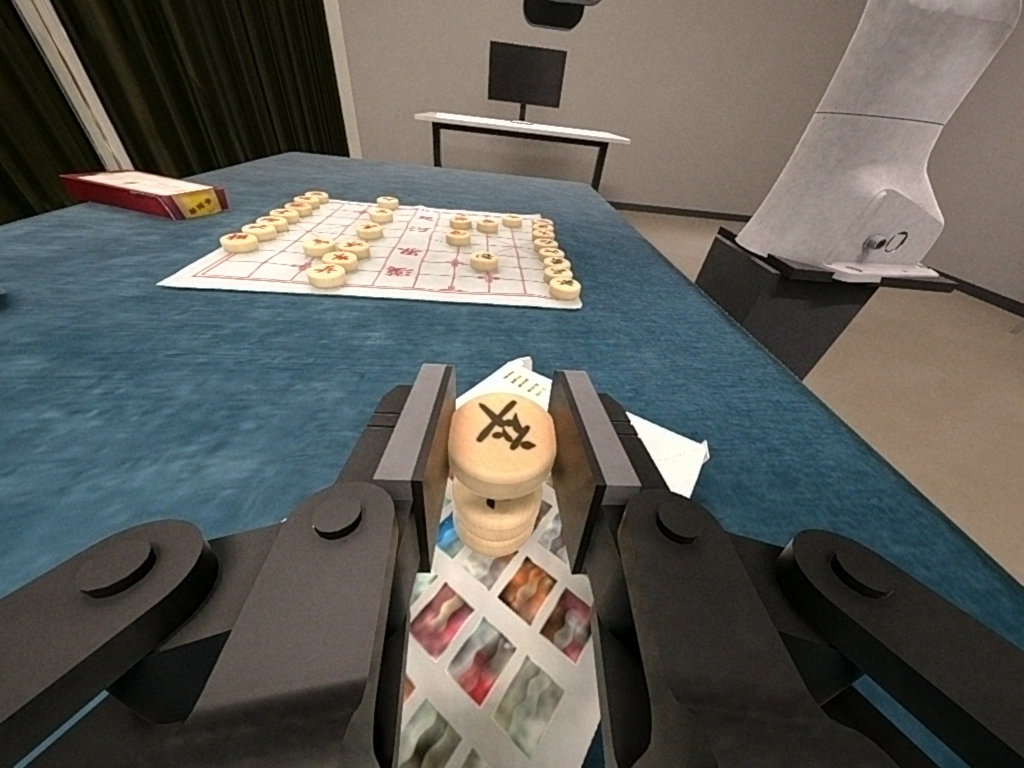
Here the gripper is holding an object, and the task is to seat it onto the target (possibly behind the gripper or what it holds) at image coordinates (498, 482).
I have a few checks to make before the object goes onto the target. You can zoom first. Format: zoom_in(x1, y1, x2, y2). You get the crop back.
zoom_in(350, 360, 590, 600)
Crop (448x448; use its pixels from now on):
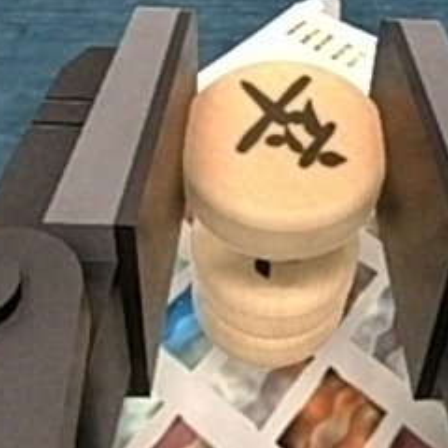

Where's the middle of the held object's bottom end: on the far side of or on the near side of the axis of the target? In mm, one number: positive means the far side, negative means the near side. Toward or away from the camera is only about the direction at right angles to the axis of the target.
-3

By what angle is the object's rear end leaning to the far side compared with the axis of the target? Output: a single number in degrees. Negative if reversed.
-4

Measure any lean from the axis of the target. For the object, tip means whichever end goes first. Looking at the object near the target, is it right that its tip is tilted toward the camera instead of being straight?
No
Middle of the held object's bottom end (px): [281, 174]
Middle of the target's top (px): [277, 227]
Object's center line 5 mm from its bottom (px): [283, 151]
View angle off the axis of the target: 35 degrees
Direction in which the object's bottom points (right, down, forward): [-0.08, 0.72, 0.69]
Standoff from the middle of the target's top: 16 mm
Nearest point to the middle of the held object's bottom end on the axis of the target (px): [285, 158]
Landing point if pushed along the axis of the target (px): [273, 243]
